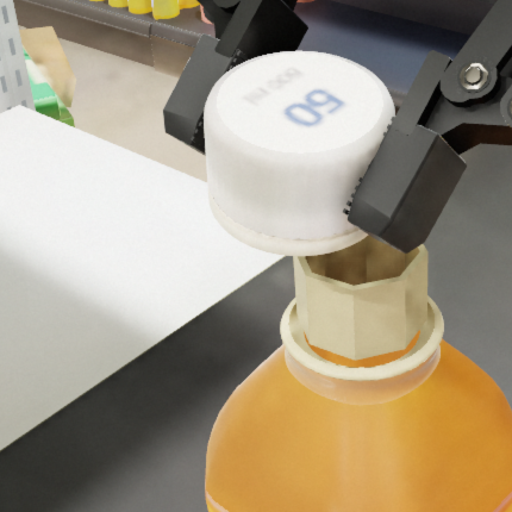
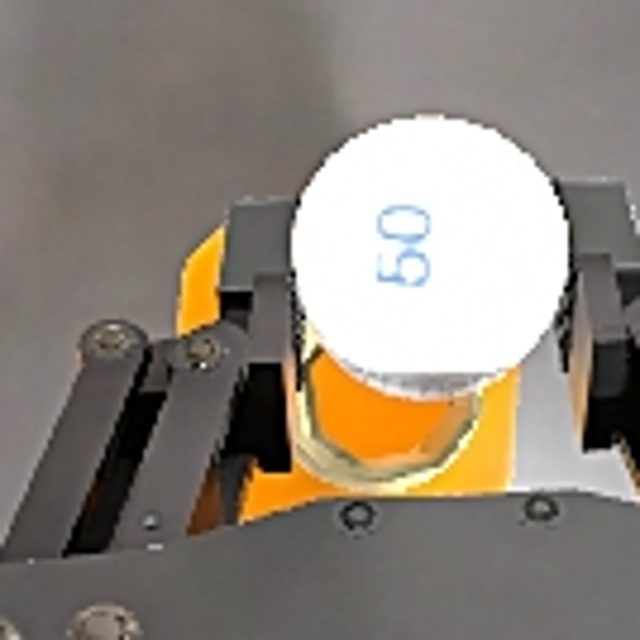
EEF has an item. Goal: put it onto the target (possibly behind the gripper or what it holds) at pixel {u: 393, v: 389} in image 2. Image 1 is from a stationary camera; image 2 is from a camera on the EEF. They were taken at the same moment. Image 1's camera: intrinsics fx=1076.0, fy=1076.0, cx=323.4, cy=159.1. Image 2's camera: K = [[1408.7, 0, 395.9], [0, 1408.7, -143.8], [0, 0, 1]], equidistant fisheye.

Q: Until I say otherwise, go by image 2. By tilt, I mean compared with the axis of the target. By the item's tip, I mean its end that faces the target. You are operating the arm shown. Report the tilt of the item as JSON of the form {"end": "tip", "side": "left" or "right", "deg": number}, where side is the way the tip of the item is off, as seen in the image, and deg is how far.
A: {"end": "tip", "side": "right", "deg": 9}
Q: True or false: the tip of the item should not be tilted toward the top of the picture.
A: False
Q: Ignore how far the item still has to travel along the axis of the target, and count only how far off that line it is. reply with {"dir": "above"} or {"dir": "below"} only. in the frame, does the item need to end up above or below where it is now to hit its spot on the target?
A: {"dir": "below"}
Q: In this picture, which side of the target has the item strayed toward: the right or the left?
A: It has strayed toward the right.
